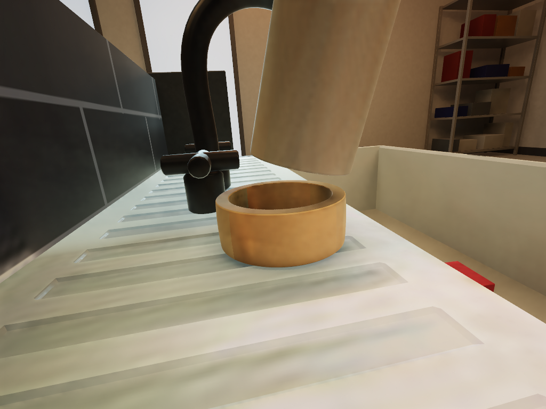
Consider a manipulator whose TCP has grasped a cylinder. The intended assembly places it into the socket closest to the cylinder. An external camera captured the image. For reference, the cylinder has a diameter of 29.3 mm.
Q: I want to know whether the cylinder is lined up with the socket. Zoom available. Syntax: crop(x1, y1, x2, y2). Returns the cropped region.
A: crop(190, 0, 510, 320)
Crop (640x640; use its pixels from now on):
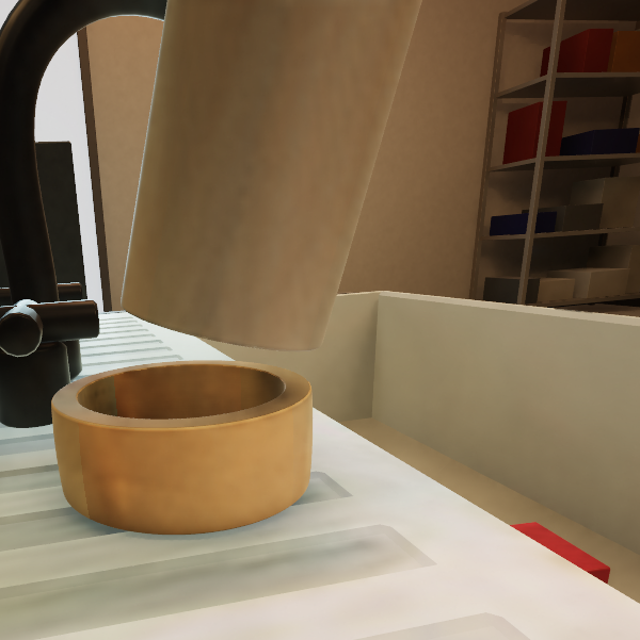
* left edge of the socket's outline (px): (79, 391)
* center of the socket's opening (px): (180, 386)
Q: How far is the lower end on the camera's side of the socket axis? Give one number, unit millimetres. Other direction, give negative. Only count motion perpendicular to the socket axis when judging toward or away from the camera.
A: +4.2
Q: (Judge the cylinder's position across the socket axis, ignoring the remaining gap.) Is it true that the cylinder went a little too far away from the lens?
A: No
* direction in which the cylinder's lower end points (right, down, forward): [-0.18, 0.93, 0.32]
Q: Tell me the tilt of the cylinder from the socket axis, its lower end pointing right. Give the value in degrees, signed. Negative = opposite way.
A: -14
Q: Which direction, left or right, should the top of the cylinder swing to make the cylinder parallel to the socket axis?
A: left
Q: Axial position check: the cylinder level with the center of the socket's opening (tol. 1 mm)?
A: no
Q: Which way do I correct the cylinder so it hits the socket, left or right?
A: left
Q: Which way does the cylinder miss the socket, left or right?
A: right
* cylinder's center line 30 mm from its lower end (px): (271, 91)
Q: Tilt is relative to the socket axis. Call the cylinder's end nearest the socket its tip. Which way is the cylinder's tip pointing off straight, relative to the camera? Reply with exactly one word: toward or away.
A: away
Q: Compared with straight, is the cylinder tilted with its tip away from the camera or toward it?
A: It's tilted with its tip away from the camera.
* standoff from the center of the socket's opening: 10.2 mm
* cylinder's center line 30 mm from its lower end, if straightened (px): (212, 90)
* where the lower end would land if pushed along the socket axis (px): (221, 391)
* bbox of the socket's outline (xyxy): [76, 364, 284, 418]
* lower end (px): (219, 324)
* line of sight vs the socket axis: 75°
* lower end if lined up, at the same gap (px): (176, 322)
